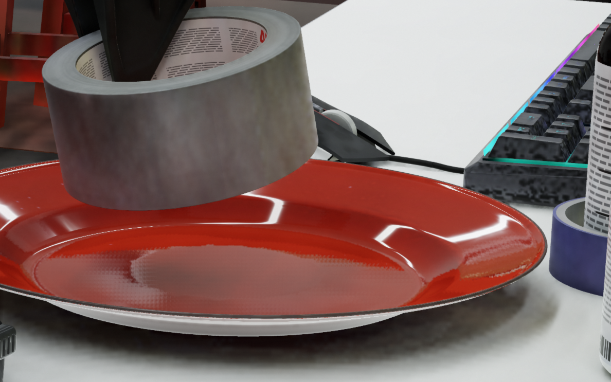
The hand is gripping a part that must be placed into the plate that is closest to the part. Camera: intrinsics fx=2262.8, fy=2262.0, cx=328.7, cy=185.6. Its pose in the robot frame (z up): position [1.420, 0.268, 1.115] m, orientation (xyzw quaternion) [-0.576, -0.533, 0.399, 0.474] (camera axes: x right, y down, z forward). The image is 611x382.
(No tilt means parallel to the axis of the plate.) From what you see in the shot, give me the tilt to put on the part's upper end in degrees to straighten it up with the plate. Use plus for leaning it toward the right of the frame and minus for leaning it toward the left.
11.3°
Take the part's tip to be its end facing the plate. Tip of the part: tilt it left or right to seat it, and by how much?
Left by 11.3°
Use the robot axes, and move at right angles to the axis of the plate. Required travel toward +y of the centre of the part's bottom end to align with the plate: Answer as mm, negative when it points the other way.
16
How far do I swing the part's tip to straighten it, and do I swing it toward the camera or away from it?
7.6°, toward the camera
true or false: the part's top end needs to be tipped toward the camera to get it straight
false
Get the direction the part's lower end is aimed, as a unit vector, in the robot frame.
[-0.12, 0.20, -0.97]
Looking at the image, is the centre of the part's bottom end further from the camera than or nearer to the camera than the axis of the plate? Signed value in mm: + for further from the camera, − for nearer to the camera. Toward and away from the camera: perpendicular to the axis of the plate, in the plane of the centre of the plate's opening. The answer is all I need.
-3
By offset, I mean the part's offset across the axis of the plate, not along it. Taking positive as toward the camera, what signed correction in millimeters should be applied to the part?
-3 mm
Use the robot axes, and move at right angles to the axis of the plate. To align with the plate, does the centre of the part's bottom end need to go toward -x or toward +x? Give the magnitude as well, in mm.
-x, 2 mm
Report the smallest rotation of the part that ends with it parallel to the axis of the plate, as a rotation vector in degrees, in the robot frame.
[-12, -7, 0]
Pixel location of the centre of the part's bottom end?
(191, 159)
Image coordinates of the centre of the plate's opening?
(228, 223)
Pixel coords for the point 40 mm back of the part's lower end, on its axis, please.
(174, 66)
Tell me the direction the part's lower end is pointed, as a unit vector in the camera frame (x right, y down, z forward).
[0.15, 0.92, 0.36]
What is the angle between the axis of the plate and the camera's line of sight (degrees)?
75.5°
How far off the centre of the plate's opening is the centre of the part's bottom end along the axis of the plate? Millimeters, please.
26 mm
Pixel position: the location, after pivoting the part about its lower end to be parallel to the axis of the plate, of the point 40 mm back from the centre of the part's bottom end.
(194, 61)
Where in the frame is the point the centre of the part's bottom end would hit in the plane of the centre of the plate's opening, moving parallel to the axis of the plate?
(189, 223)
